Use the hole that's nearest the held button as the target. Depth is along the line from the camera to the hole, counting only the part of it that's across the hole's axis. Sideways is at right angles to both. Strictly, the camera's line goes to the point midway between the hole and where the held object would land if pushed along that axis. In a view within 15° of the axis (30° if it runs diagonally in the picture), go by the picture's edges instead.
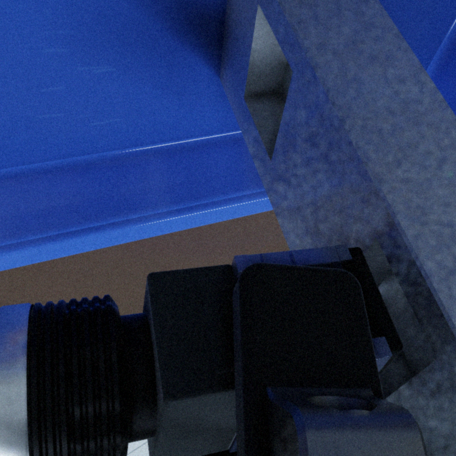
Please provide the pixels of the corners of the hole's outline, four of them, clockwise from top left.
(375, 236), (437, 359), (375, 406), (332, 305)
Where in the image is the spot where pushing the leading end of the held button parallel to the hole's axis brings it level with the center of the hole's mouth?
(372, 330)
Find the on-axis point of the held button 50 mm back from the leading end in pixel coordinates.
(96, 381)
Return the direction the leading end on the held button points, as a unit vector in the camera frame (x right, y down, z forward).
[0.93, -0.04, 0.36]
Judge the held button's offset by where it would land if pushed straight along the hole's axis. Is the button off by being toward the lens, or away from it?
Away from the lens, 2.4 mm.
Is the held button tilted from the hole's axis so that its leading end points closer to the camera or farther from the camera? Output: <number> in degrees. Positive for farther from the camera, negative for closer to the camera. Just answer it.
5.1
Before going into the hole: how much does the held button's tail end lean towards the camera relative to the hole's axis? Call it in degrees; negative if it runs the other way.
5.1
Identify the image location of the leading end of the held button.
(352, 337)
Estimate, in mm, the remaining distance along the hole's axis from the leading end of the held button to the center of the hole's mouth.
4.6 mm
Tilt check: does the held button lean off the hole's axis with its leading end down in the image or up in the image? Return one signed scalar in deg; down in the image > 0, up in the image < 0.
8.3
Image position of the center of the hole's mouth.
(375, 327)
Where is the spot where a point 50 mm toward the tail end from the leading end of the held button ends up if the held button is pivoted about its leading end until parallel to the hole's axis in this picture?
(102, 425)
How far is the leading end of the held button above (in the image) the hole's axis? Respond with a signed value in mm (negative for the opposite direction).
-0.4
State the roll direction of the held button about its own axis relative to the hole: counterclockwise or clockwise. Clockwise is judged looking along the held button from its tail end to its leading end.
Counterclockwise
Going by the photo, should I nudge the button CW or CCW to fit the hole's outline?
Nudge it 7.6° CW.
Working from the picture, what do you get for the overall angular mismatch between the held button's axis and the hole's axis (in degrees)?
9.7°
